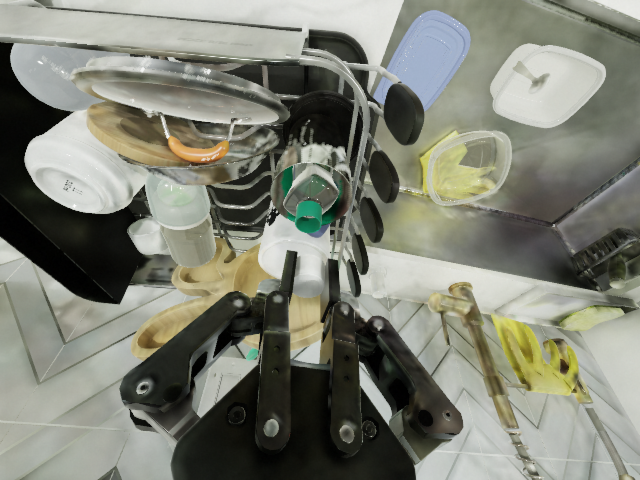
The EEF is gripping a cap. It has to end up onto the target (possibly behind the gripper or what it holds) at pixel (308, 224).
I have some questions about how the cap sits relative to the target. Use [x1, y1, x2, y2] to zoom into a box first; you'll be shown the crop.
[250, 200, 370, 320]
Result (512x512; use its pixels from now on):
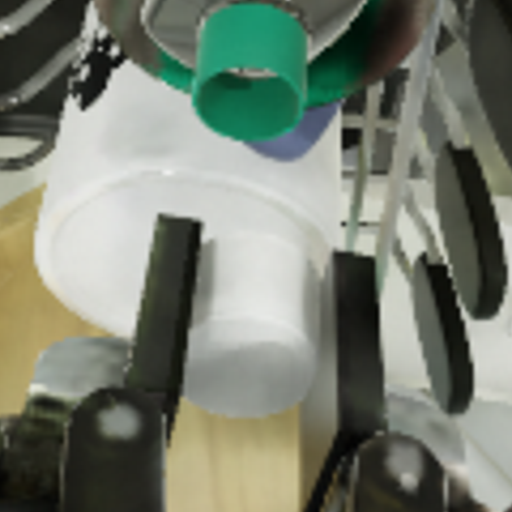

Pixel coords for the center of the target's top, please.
(248, 104)

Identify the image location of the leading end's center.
(247, 284)

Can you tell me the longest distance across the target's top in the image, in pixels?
114

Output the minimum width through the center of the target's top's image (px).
78

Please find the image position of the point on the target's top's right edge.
(305, 109)

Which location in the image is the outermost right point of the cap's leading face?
(319, 289)

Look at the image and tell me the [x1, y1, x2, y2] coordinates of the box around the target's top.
[191, 63, 304, 142]

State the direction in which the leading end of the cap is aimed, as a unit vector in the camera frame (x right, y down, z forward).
[-0.01, -0.63, 0.78]

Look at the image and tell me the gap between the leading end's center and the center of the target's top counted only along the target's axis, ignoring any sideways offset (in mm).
35

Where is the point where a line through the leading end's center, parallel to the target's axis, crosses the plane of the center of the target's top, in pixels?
(260, 127)

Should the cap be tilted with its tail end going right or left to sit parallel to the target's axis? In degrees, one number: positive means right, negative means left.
-2

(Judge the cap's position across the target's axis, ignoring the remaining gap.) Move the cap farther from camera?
No

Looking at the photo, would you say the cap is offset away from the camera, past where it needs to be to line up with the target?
Yes

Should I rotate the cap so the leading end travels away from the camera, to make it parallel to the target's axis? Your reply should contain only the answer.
no

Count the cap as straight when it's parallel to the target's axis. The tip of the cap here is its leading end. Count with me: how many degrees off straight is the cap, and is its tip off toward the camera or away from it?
11 degrees, away from the camera.

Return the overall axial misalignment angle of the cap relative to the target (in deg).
11
